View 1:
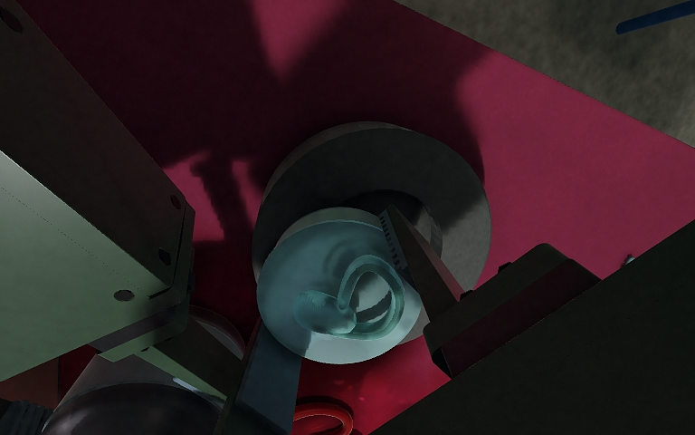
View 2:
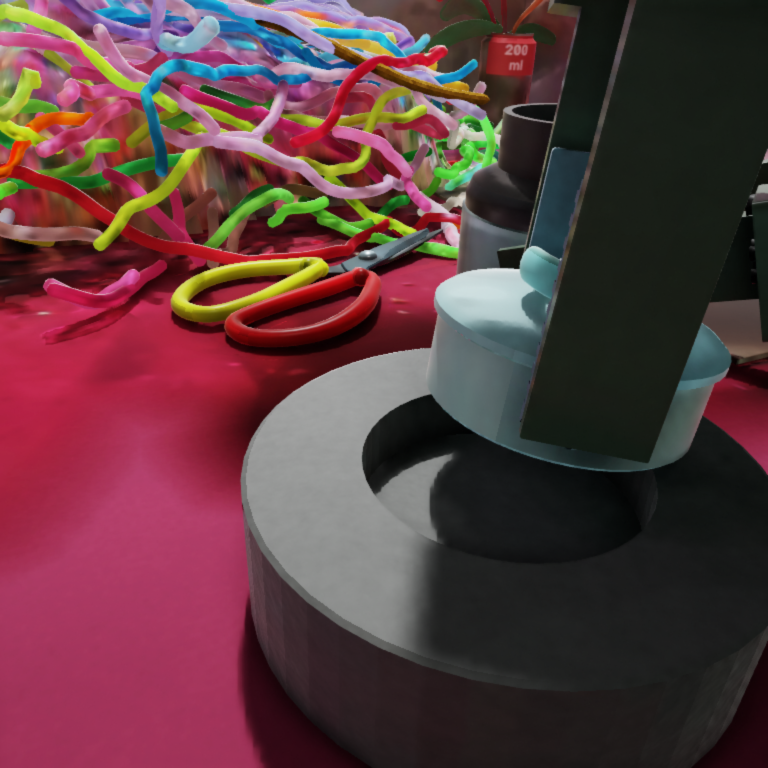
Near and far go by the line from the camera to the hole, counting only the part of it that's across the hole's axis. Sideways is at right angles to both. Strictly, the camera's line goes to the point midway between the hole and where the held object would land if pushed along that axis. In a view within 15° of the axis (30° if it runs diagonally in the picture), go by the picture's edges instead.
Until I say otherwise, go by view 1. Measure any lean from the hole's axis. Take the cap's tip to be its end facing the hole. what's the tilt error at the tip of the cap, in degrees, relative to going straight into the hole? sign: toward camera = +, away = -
-3°
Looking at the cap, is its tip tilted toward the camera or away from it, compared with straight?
away
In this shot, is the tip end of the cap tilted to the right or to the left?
It's tilted to the right.
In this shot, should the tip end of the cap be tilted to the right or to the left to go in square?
It should be tilted to the left.
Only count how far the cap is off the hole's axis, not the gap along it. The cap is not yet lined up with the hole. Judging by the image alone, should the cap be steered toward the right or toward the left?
Toward the right
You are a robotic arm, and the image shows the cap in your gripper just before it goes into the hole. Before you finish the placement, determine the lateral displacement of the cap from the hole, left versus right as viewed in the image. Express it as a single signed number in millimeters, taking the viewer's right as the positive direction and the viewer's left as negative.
-20 mm
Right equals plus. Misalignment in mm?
-20 mm
